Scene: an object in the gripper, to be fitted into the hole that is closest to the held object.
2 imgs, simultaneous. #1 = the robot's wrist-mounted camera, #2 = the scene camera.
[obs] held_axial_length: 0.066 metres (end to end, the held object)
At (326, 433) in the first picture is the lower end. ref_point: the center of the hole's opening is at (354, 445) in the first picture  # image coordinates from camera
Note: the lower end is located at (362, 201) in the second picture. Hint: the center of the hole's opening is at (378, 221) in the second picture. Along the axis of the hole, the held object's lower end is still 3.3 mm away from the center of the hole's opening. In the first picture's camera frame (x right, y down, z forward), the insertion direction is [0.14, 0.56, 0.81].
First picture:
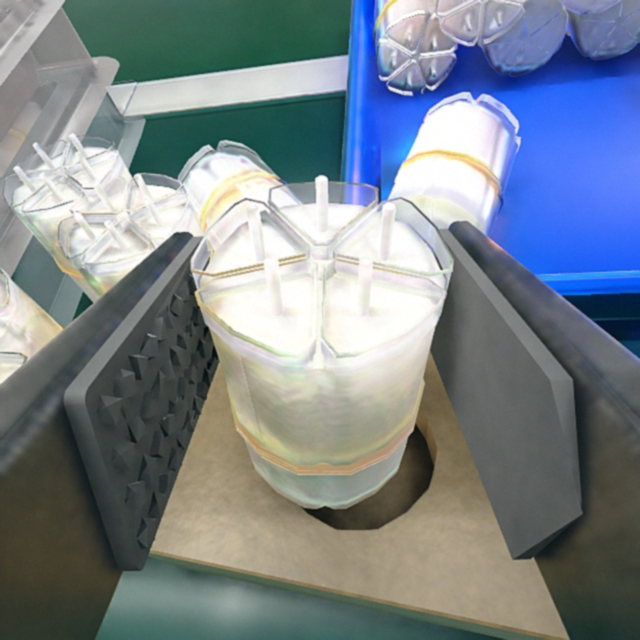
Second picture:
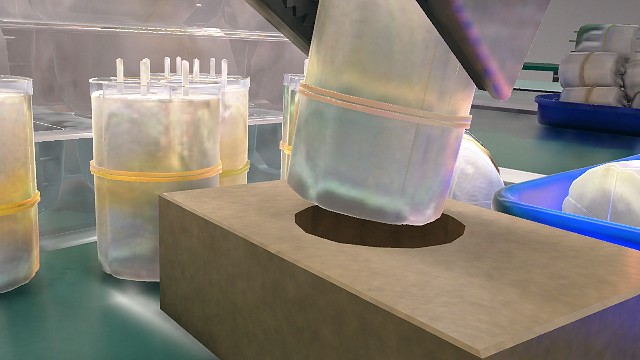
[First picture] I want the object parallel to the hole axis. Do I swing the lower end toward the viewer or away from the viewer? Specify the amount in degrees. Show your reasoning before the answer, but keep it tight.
Lower end at (326, 433)
50 mm back along its center line: (322, 293)
If it were straight, that would be at (286, 320)
The difference has a component of 17.7 px away from the viewer
At about 4.79 px/mm, that's 17.7 / 4.79 = 3.7 mm
Its rear end leans asin(3.7 / 50) = 4° that way, so its lower end points toward the viewer
Final answer: 4 degrees away
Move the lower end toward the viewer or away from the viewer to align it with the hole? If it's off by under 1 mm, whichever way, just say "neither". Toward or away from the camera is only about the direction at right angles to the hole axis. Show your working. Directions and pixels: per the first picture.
The first picture: lower end at (326, 433), hole at (354, 445)
The second picture: lower end at (362, 201), hole at (378, 221)
Let g be the gap along the axis, d the offset away from the first picture's camera, and s the offset to the right in the first picture
s ≈ -5.8 mm
In the first picture it looks 4.3 mm out along the axis: 0.35 g + 0.94 d + 0.06 s = 4.3
In the second picture it looks 4.7 mm out along the axis: 0.96 g + 0.25 d - 0.09 s = 4.7
Solving: g = 3.4 mm, d = 3.7 mm
Final answer: toward
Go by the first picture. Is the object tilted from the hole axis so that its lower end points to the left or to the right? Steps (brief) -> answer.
Lower end at (326, 433)
50 mm back along its center line: (322, 293)
If it were straight, that would be at (286, 320)
The difference has a component of 42.3 px to the right
At about 6.04 px/mm, that's 42.3 / 6.04 = 7.0 mm
Its rear end leans asin(7.0 / 50) = 8° that way, so its lower end points to the left
Final answer: left
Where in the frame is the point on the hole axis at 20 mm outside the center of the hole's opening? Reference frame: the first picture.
(347, 413)
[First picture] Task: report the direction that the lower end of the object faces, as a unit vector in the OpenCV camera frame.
[0.03, 0.65, 0.76]
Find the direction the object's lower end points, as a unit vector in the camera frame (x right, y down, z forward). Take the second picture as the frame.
[-0.20, 0.96, 0.20]
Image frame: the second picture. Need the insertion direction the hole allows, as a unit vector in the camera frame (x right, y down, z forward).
[-0.04, 0.98, 0.21]
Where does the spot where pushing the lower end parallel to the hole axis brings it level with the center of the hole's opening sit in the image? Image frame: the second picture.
(361, 214)
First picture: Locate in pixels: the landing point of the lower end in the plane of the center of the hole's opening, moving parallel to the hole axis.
(328, 438)
